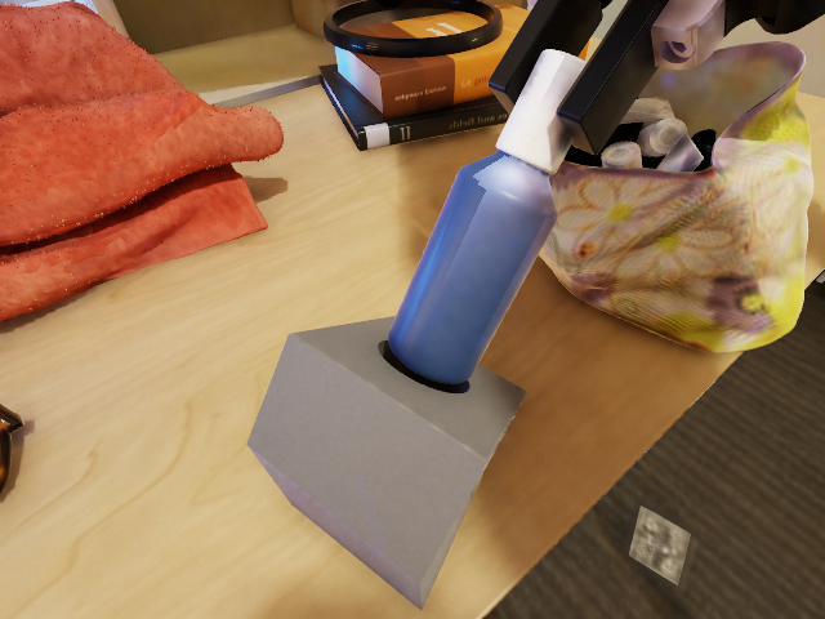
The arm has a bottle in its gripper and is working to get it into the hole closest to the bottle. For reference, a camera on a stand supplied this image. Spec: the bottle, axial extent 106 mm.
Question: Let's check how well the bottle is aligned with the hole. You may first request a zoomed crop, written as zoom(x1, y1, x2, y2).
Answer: zoom(290, 70, 790, 570)
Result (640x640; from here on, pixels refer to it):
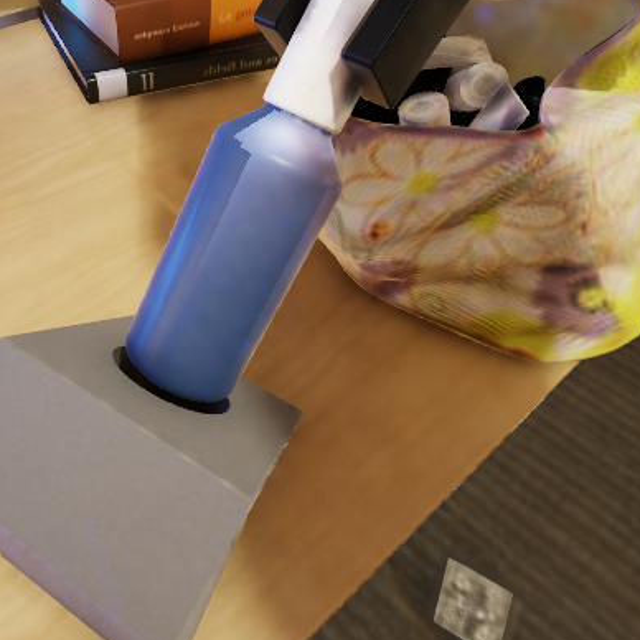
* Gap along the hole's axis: 4 mm
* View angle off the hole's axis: 70.7°
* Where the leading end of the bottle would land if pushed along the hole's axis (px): (172, 377)
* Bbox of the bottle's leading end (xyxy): [124, 332, 229, 405]
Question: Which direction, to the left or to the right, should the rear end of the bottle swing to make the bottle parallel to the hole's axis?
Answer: Left
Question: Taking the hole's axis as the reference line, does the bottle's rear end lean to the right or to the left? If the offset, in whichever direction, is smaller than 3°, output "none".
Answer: none
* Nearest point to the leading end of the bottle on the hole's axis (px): (176, 366)
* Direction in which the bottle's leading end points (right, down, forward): [-0.39, 0.83, 0.40]
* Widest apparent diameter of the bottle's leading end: 116 px
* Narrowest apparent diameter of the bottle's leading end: 54 px
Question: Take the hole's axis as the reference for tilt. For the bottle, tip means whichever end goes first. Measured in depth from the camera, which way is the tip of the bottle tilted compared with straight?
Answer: Away from the camera
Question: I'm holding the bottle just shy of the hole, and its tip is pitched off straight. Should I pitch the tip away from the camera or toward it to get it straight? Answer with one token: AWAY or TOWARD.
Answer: TOWARD
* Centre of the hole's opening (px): (171, 377)
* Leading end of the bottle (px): (177, 366)
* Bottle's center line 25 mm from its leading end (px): (212, 297)
